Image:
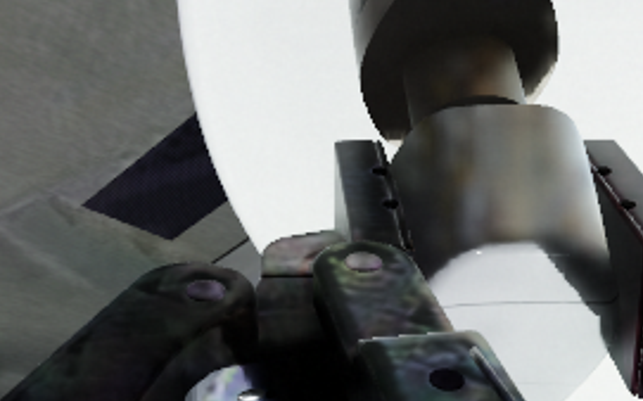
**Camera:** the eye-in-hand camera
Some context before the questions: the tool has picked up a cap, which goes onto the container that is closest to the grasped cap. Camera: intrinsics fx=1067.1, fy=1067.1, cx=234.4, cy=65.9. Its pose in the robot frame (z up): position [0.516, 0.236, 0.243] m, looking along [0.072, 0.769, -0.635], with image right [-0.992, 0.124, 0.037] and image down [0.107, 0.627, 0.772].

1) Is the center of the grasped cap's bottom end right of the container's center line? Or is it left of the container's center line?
Left
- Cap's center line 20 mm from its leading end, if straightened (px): (506, 331)
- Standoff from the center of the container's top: 12.0 mm

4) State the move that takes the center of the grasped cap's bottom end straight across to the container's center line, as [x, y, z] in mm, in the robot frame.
[-1.2, -2.3, 0.0]
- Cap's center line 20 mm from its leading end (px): (502, 325)

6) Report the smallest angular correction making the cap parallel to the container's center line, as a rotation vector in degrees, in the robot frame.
[-5, -2, 0]
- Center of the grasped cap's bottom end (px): (479, 206)

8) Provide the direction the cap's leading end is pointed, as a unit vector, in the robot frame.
[-0.03, 0.09, -1.00]
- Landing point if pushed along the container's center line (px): (465, 140)

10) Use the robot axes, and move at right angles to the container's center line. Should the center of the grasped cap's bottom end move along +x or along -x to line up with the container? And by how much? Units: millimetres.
-x, 1.2 mm

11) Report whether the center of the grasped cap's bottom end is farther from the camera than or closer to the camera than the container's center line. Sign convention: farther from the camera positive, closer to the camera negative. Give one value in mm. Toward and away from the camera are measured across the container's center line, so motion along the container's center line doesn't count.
2.0

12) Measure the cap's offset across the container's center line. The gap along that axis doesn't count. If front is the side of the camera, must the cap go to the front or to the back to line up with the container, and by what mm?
To the front, 2.0 mm.
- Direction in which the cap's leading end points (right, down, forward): [0.00, -0.71, 0.70]

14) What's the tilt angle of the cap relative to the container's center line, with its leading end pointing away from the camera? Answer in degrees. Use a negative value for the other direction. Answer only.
5

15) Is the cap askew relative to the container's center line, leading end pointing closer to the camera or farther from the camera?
Farther
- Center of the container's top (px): (473, 131)
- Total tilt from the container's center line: 5°
